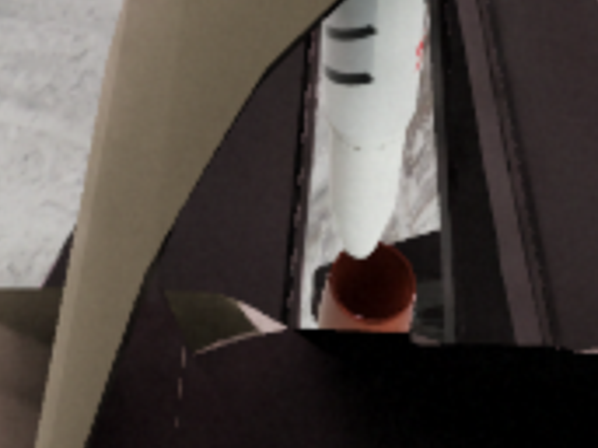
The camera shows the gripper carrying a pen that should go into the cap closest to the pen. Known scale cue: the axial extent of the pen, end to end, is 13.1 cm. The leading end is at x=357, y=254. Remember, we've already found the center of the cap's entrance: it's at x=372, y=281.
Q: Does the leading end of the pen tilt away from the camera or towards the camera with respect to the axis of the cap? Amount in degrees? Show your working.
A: If it were straight, the pen would be seen about 24° from end-on
It's seen about 30° from end-on
Its tail end leans 30 - 24 = 6° away from the camera, so its leading end points towards the camera
Final answer: Towards, 6 degrees
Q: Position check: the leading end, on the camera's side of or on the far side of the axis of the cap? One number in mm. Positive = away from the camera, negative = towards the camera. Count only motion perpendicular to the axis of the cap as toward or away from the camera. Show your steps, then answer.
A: Leading end at x=357, y=254, cap at x=372, y=281
Gap along the axis ≈ 4.9 mm
Pushed straight in, it lands at x=354, y=271
Its miss has a component of 5.8 px away from the camera
Scale that way ≈ 7.81 px/mm
Offset = 5.8 / 7.81 = 0.7 mm
Final answer: 0.7
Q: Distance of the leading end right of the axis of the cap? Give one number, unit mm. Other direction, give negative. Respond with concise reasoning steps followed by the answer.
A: Leading end at x=357, y=254, cap at x=372, y=281
Gap along the axis ≈ 4.9 mm
Pushed straight in, it lands at x=354, y=271
Its miss has a component of 19.1 px left
Scale that way ≈ 8.15 px/mm
Offset = 19.1 / 8.15 = 2.3 mm
Final answer: -2.3
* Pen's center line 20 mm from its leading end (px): x=364, y=162
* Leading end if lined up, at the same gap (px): x=375, y=264
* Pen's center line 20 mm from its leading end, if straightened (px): x=372, y=179
